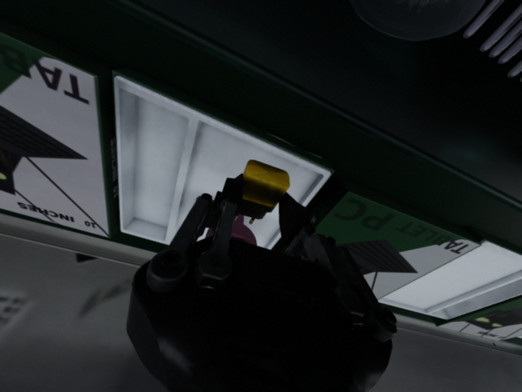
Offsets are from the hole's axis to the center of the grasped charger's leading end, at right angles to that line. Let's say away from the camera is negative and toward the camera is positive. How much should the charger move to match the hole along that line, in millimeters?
+3 mm
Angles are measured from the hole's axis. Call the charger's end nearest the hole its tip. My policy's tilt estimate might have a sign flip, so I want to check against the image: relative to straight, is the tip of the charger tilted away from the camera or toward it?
The tip is tilted away from the camera.
